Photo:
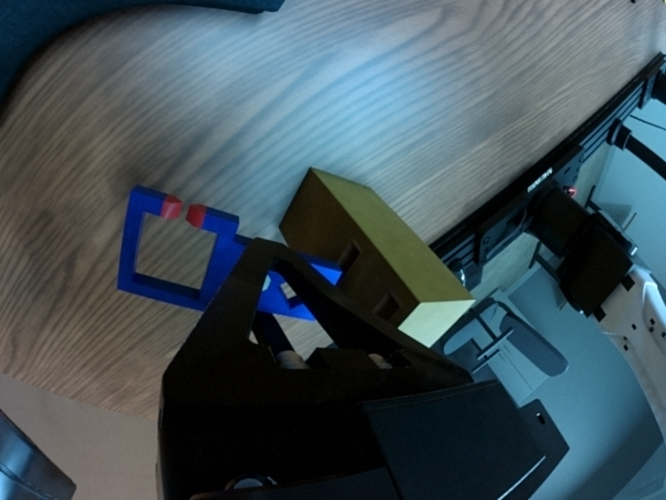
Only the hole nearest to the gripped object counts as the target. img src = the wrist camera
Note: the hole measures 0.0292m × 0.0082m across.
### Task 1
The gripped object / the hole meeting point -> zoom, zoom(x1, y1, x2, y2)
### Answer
zoom(20, 100, 420, 500)
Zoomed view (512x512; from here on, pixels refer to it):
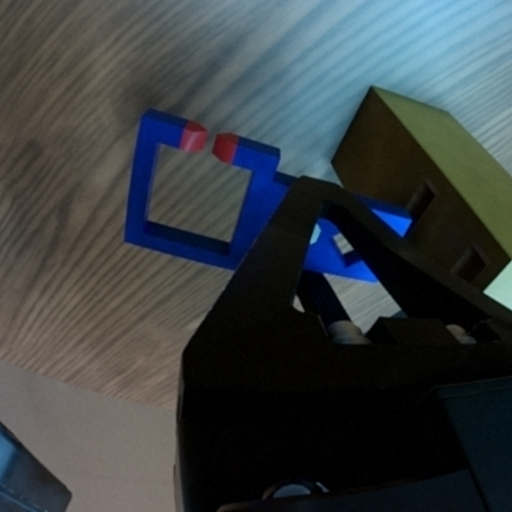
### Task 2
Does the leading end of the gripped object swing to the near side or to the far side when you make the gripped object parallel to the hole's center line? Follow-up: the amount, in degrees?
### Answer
12° to the far side
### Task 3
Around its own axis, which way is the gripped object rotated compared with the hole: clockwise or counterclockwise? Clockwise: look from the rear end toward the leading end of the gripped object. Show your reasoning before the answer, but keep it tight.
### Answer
Across its leading end, its midline runs from x=374, y=277 to x=409, y=214
Matched to the hole, that would run from x=373, y=273 to x=411, y=217
So it's rolled about 8° counterclockwise
Answer: Counterclockwise
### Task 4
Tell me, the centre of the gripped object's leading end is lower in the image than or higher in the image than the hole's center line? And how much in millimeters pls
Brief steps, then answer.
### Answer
Leading end at x=391, y=247, hole at x=408, y=219
Gap along the axis ≈ 7.1 mm
Pushed straight in, it lands at x=406, y=247
Its miss has a component of 28.6 px toward the bottom of the picture
Scale that way ≈ 2.83 px/mm
Offset = 28.6 / 2.83 = 10.1 mm
Answer: 10.1 mm lower
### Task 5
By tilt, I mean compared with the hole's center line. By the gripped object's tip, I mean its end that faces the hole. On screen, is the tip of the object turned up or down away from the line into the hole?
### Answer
down
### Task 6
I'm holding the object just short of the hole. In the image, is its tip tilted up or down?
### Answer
Down
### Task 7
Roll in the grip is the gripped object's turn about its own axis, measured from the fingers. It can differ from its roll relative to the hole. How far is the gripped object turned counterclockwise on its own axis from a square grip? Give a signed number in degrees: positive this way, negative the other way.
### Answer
+7
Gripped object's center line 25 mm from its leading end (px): x=322, y=231
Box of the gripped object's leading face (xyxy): [372, 208, 412, 283]
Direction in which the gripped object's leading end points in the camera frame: [0.85, 0.26, 0.45]
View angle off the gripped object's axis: 62°
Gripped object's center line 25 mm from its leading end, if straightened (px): x=327, y=245
